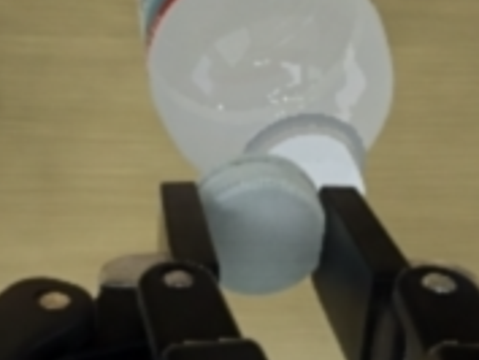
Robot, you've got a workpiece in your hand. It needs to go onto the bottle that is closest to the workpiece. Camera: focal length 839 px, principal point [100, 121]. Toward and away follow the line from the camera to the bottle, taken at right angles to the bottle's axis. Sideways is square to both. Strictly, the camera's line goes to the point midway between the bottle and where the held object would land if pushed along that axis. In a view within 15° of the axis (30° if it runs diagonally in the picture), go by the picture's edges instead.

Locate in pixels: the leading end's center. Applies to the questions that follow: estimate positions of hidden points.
[251, 211]
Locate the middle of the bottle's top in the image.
[313, 199]
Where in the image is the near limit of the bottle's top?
[303, 162]
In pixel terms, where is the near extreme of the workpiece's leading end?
[232, 155]
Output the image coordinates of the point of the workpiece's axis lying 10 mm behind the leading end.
[258, 238]
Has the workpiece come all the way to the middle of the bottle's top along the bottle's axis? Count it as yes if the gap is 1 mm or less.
No
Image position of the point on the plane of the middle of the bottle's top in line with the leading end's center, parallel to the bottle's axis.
[244, 184]
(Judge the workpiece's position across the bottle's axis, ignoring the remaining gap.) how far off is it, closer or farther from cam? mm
closer, 10.1 mm
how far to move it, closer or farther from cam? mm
farther, 10.1 mm
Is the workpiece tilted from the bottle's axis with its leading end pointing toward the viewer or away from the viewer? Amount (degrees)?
Away, 11.5°
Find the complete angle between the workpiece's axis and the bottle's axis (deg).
11.5°
